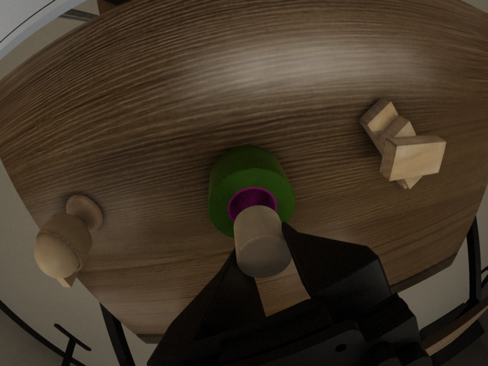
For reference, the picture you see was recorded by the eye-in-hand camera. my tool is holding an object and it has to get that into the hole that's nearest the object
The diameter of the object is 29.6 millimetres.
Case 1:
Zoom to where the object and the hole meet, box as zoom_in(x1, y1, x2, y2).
zoom_in(190, 170, 300, 280)
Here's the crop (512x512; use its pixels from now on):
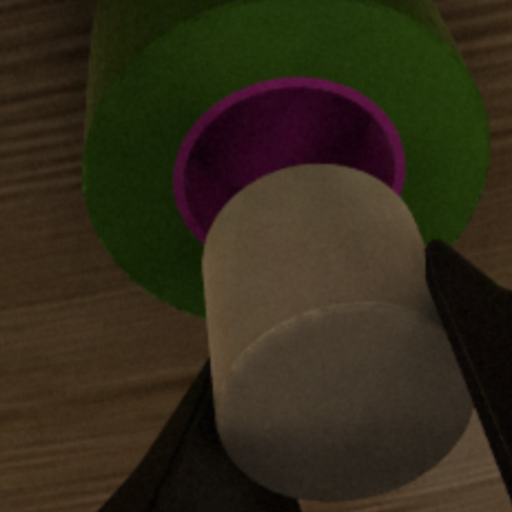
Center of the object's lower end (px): x=312, y=259
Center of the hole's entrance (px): x=290, y=180
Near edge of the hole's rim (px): x=271, y=89
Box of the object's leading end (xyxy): [202, 162, 419, 346]
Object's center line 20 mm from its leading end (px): x=334, y=354
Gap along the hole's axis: 17.4 mm
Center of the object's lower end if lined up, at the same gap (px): x=306, y=257
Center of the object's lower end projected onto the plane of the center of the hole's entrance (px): x=295, y=182
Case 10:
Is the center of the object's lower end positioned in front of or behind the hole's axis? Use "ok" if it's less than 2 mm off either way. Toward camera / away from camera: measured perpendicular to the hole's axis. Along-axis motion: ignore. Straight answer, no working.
ok
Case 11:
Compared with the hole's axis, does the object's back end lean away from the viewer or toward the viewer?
Toward
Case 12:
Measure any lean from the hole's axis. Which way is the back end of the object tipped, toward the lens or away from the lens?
Toward the lens
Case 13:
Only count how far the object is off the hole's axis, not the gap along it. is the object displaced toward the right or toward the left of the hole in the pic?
toward the right
